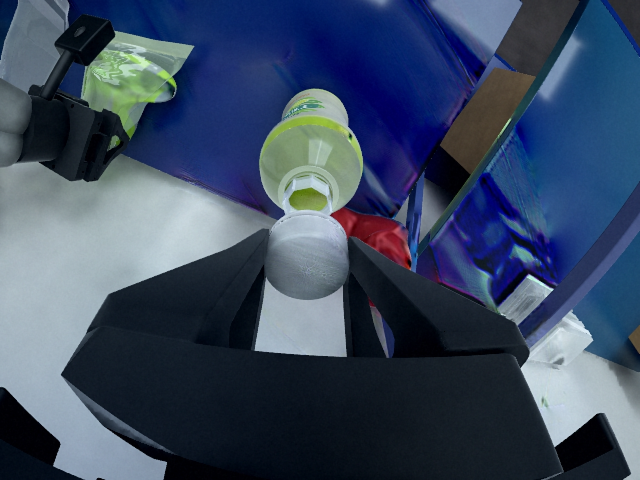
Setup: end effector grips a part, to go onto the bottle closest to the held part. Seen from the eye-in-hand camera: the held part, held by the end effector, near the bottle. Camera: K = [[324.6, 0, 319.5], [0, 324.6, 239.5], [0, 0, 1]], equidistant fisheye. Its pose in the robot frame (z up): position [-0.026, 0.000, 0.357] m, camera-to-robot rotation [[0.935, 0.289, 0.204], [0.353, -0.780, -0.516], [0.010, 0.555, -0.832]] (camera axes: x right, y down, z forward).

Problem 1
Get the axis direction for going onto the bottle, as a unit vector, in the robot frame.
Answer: [0.00, 0.00, -1.00]

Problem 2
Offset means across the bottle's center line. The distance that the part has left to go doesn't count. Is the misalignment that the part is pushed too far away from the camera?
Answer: No

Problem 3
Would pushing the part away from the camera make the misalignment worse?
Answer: No

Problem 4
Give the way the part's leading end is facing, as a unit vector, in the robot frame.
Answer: [0.00, 0.01, -1.00]

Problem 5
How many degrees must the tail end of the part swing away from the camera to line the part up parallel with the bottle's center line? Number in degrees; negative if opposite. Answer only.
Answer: -1
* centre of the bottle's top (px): [307, 207]
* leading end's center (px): [307, 244]
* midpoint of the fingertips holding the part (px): [307, 247]
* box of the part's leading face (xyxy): [268, 209, 347, 274]
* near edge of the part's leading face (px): [309, 209]
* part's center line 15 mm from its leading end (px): [306, 269]
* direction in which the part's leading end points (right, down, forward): [0.00, -0.56, 0.83]
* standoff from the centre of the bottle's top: 34.3 mm
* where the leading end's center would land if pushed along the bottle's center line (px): [309, 203]
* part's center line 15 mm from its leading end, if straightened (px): [306, 268]
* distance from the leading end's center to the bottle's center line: 2.2 mm
